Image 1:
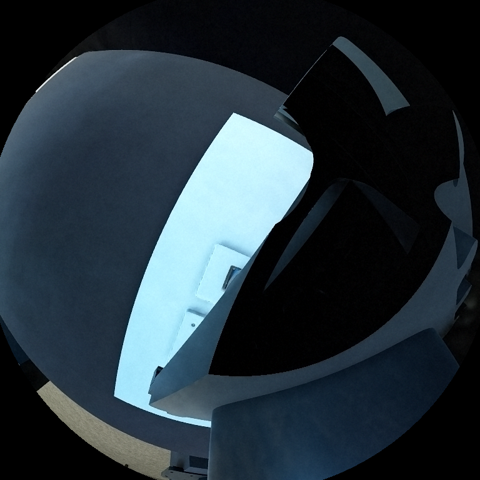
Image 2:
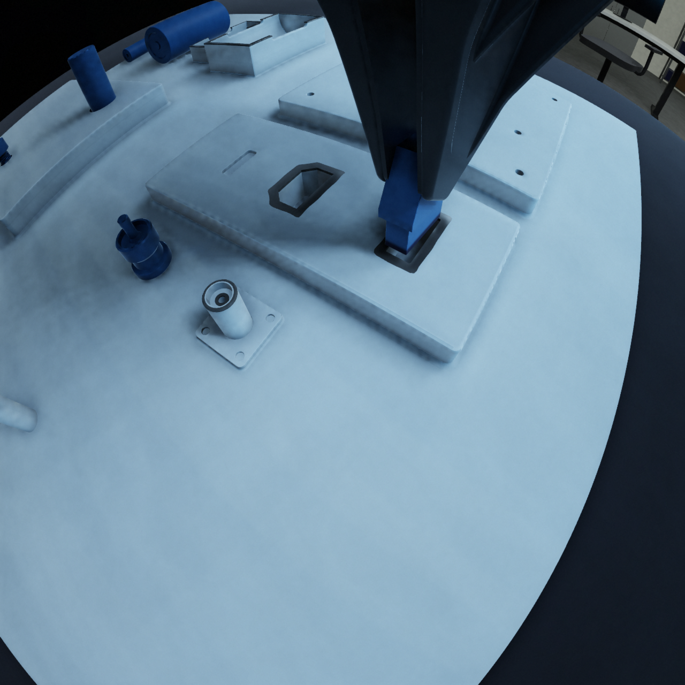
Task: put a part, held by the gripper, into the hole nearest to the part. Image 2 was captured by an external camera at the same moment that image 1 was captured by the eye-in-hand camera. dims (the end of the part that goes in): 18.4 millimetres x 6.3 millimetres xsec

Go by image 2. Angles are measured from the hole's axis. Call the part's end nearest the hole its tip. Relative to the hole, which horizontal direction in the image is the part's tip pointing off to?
Right

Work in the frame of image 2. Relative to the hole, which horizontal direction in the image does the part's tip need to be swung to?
Left

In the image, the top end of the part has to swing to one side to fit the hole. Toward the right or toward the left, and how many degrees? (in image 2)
Toward the right, 4°

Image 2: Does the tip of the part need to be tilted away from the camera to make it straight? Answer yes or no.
yes

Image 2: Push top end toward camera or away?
toward

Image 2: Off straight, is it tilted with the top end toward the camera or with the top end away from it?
Top away

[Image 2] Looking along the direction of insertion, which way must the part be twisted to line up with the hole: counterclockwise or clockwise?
counterclockwise

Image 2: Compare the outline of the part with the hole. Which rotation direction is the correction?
Counterclockwise
